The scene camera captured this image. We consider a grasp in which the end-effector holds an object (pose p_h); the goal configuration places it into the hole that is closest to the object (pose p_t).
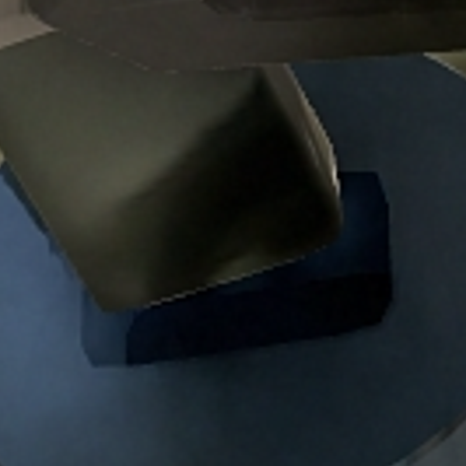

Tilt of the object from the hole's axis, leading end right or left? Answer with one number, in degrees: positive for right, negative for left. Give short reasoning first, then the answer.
Leading end at (217, 232)
20 mm back along its center line: (132, 85)
If it were straight, that would be at (157, 80)
The difference has a component of 25.0 px left
At about 12.5 px/mm, that's 25.0 / 12.5 = 2.0 mm
Its tail end leans asin(2.0 / 20) = 6° that way, so its leading end points right
So: 6

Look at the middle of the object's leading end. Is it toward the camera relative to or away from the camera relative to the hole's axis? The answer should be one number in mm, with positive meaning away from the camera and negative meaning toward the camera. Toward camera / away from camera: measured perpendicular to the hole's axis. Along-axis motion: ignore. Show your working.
Leading end at (217, 232), hole at (234, 268)
Gap along the axis ≈ 4.9 mm
Pushed straight in, it lands at (231, 267)
Its miss has a component of 1.9 px away from the camera
Scale that way ≈ 9.07 px/mm
Offset = 1.9 / 9.07 = 0.2 mm
So: 0.2

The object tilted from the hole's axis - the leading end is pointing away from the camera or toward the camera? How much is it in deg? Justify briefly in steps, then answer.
Leading end at (217, 232)
20 mm back along its center line: (132, 85)
If it were straight, that would be at (157, 80)
The difference has a component of 6.2 px away from the camera
At about 9.12 px/mm, that's 6.2 / 9.12 = 0.7 mm
Its tail end leans asin(0.7 / 20) = 2° that way, so its leading end points toward the camera
So: toward, 2°

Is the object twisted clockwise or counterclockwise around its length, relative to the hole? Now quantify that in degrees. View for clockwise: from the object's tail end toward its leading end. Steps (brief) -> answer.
Across its leading end, its midline runs from (94, 271) to (342, 192)
Matched to the hole, that would run from (94, 261) to (343, 203)
So it's rolled about 6° counterclockwise
So: counterclockwise, 6°

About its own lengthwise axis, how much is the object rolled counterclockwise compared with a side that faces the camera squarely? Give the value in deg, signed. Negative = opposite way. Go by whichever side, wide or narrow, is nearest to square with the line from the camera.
-17

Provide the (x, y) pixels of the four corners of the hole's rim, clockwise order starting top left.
(83, 212), (387, 163), (392, 327), (80, 374)

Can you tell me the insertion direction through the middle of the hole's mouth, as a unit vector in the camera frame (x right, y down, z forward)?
[0.32, 0.60, 0.73]

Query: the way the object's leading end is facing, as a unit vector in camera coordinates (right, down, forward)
[0.42, 0.59, 0.69]

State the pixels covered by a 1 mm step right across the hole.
12.0

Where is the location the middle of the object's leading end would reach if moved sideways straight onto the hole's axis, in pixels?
(220, 233)
